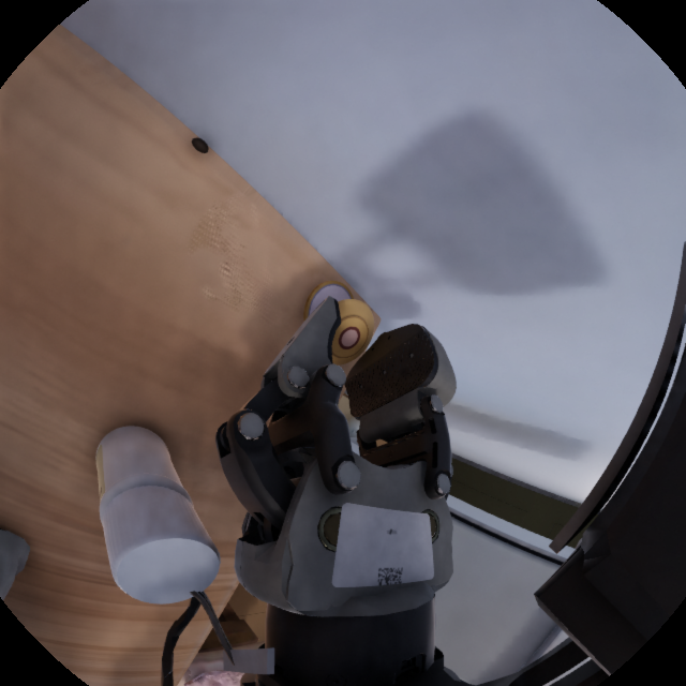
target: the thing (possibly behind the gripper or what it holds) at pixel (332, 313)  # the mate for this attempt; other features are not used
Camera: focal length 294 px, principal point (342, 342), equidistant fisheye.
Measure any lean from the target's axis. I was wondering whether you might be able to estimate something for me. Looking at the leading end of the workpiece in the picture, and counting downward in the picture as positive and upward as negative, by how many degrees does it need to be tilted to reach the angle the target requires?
+15.5°

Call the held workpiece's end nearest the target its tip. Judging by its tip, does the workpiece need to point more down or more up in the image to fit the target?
down

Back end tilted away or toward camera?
toward

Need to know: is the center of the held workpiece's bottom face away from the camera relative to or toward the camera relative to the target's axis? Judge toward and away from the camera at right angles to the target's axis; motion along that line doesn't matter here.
Toward

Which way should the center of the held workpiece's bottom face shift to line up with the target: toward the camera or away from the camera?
Away
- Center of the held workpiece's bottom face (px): (344, 333)
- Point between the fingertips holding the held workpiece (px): (355, 315)
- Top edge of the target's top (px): (339, 281)
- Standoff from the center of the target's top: 19.9 mm
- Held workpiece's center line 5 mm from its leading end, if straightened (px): (350, 335)
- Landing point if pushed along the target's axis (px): (320, 327)
